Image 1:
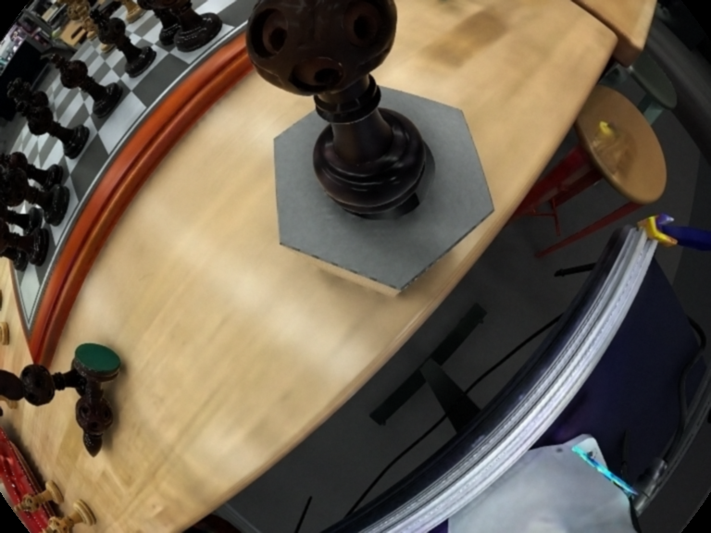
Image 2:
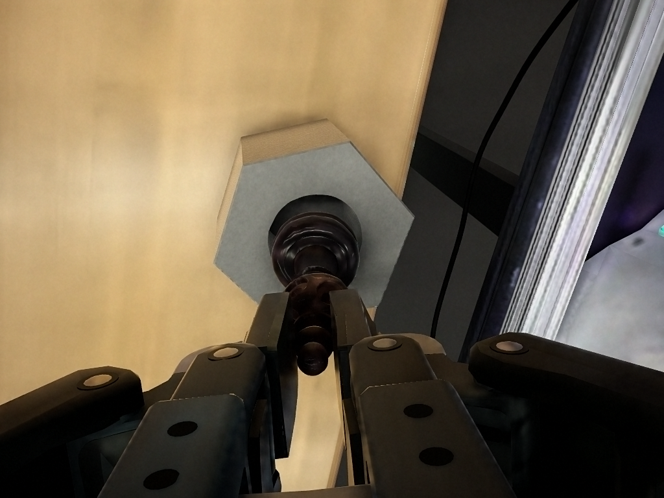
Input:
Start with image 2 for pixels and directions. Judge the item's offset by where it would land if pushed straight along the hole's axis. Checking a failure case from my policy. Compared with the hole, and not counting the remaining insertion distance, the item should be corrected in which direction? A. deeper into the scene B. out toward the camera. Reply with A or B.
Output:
B
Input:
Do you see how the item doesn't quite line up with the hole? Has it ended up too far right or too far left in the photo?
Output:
It's ended up too far left.
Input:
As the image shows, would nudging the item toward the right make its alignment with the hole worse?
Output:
No
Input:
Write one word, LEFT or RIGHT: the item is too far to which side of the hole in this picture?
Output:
LEFT
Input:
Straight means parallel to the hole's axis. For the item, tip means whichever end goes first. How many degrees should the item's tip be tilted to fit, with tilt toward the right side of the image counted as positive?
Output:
-8°
